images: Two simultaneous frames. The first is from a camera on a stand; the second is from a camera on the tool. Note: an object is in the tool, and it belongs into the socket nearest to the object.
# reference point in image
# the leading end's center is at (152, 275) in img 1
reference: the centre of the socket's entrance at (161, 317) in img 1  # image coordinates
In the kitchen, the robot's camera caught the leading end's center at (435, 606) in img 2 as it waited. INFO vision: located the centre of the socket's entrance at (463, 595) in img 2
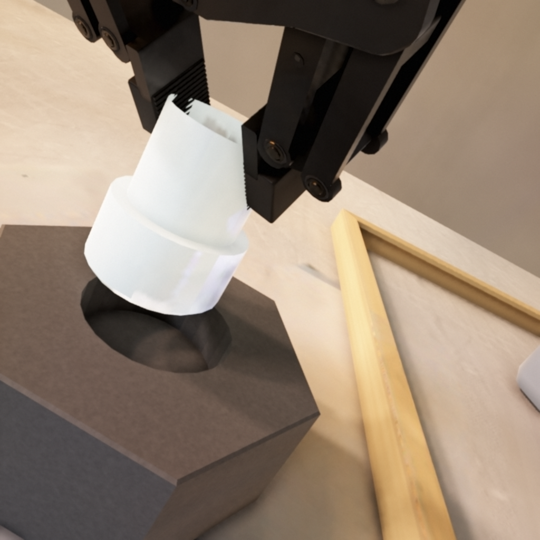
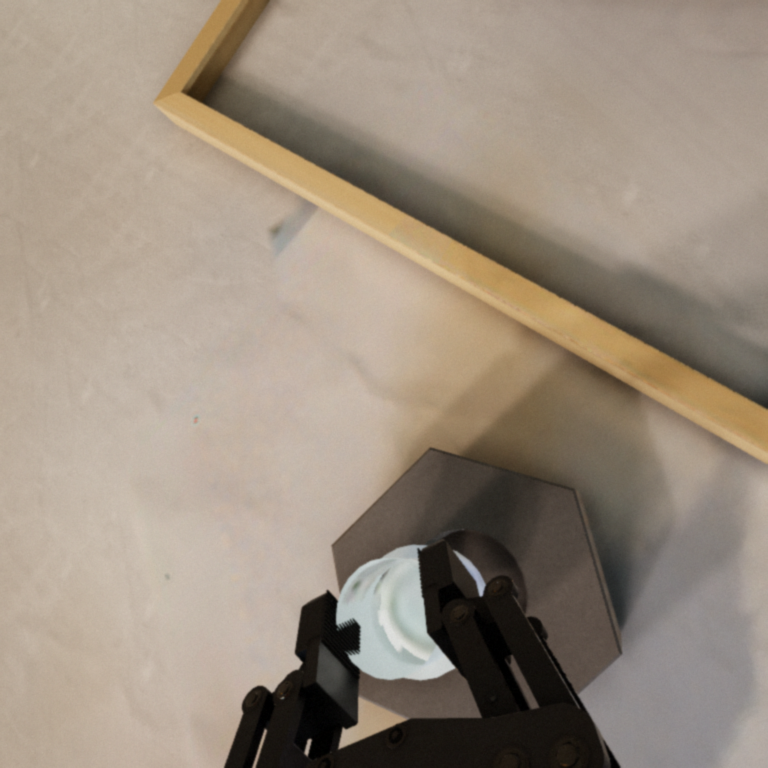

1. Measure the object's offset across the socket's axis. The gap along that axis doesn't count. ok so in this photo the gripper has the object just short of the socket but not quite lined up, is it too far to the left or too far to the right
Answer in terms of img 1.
too far to the left
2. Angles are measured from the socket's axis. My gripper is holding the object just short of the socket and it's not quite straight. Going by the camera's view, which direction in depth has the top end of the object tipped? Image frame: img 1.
Away from the camera
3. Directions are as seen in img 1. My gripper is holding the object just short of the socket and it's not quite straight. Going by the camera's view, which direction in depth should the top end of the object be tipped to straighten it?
Toward the camera
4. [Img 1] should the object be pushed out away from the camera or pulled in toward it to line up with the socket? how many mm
pulled in toward the camera, 4 mm
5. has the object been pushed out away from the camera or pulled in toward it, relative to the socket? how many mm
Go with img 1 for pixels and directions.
pushed out away from the camera, 4 mm
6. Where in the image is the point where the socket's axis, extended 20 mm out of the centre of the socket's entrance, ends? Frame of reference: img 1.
(189, 258)
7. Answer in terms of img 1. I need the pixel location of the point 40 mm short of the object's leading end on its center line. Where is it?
(215, 145)
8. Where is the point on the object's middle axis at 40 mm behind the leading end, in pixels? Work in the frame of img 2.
(393, 618)
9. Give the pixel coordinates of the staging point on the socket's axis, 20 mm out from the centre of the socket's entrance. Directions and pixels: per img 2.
(449, 601)
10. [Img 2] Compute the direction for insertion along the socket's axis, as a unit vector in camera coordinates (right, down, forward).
[0.33, 0.20, 0.92]
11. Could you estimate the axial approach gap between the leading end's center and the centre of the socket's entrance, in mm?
8 mm
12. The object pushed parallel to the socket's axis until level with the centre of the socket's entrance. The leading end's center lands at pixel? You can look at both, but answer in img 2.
(441, 603)
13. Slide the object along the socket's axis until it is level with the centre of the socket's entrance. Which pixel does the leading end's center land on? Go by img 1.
(142, 298)
